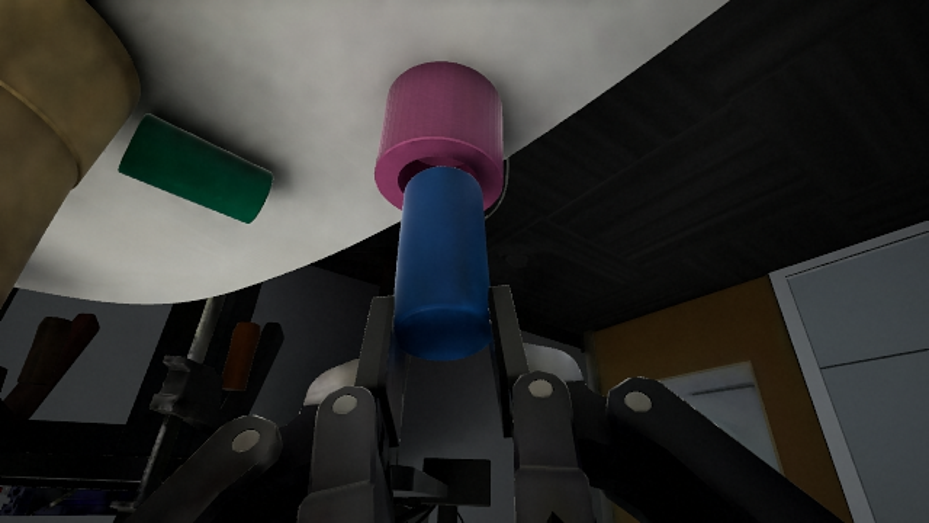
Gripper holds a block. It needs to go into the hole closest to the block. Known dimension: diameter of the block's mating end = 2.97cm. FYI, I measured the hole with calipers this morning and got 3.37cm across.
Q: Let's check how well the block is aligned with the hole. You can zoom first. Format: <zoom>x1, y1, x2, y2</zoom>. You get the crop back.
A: <zoom>170, 0, 620, 450</zoom>
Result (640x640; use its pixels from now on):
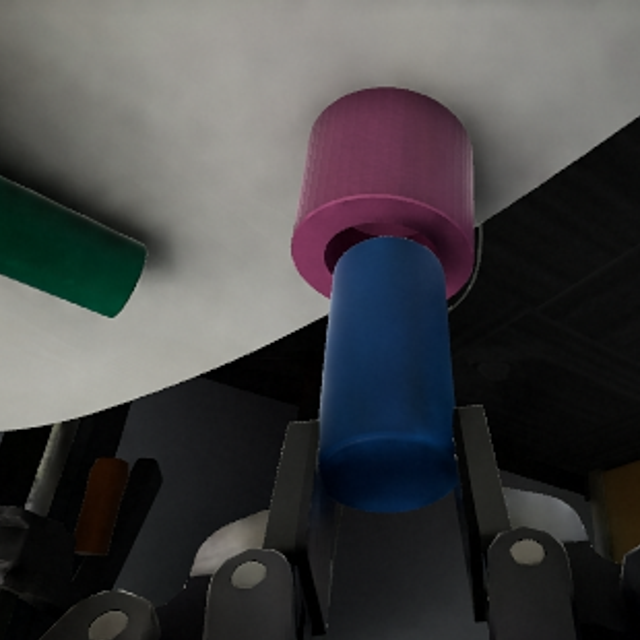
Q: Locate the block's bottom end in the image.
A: [389, 279]
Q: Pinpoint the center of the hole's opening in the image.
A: [382, 262]
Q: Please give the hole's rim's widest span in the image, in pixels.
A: 117 px
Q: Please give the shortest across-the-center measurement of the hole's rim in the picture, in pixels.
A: 73 px
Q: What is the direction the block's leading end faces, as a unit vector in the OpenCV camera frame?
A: [-0.04, -0.75, 0.66]
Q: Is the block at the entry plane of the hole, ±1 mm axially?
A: No
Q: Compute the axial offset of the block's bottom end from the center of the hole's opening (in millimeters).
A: 13.7 mm
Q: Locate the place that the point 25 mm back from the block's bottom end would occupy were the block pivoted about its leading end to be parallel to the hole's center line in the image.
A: [383, 361]
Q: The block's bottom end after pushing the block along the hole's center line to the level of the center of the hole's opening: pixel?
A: [391, 239]
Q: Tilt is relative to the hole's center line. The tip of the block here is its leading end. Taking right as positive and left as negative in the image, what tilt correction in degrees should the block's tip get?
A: 3°
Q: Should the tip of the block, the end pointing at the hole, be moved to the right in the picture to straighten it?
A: Yes
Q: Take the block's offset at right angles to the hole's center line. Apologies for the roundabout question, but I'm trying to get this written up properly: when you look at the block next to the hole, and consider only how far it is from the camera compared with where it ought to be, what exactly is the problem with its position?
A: It's too close to the camera
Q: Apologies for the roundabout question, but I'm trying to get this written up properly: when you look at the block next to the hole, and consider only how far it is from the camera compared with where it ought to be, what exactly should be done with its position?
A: Move it farther from the camera
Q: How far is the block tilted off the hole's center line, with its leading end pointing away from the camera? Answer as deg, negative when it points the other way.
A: 13
